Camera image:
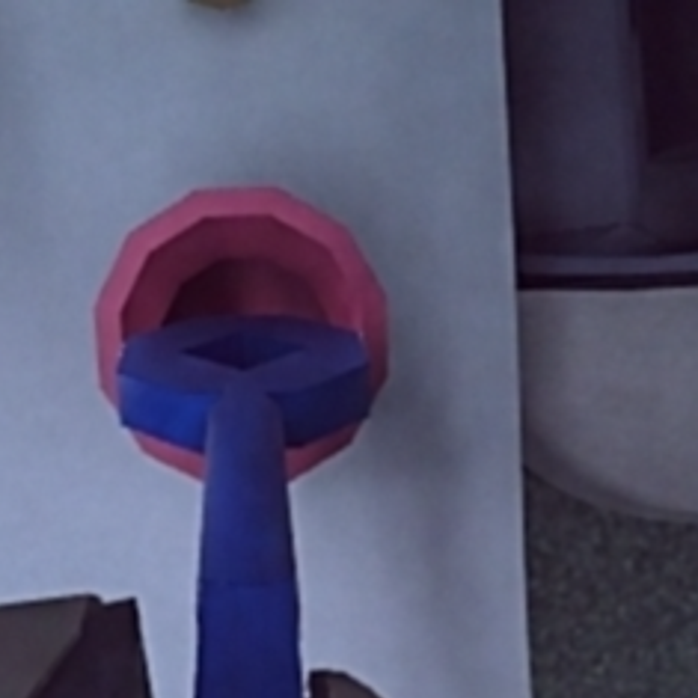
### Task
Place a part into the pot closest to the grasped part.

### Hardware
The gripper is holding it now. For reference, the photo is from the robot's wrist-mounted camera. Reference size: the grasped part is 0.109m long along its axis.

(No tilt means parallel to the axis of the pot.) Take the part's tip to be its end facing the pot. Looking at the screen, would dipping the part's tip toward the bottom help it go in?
Yes
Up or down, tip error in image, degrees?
Up 18°
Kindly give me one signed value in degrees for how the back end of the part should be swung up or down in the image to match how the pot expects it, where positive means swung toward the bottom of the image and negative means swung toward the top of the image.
-18°
